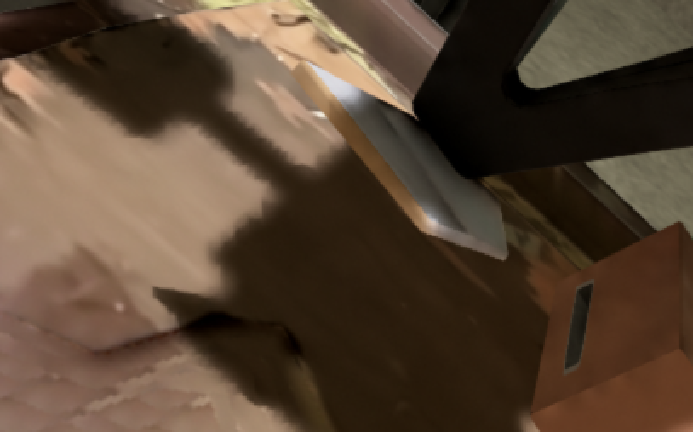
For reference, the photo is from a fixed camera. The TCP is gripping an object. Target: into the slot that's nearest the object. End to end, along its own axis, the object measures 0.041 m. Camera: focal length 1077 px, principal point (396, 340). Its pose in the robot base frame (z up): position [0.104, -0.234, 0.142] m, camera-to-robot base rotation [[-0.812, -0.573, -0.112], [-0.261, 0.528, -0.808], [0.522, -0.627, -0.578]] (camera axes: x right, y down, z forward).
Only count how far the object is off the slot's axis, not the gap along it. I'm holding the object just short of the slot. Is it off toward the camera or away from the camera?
It's off toward the camera.
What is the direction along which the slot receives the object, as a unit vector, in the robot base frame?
[-0.93, 0.00, -0.36]
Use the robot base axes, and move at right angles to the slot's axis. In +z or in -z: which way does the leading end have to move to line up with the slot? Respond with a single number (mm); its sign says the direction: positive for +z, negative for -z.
0.9
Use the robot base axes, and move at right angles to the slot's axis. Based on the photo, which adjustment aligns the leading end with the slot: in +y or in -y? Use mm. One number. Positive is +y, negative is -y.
-3.8
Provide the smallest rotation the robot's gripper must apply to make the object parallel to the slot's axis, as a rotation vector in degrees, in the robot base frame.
[3, -12, -9]
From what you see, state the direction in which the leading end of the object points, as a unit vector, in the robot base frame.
[-0.97, -0.16, -0.16]
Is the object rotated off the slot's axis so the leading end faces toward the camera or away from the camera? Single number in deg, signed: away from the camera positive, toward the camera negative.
4
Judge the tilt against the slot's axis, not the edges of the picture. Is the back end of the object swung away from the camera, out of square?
No
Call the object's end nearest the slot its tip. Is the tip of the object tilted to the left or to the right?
The tip is tilted to the right.
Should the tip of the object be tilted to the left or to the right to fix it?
The tip should be tilted to the left.
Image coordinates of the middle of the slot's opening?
(579, 323)
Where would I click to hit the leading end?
(507, 246)
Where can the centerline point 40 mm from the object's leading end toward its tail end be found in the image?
(302, 73)
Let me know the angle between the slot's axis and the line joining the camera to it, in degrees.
67 degrees
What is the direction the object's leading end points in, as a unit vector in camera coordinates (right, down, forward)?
[0.75, 0.57, 0.33]
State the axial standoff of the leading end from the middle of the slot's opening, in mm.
18.5 mm
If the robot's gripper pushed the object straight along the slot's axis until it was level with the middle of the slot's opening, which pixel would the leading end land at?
(570, 338)
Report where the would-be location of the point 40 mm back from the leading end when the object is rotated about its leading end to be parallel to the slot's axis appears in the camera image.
(354, 22)
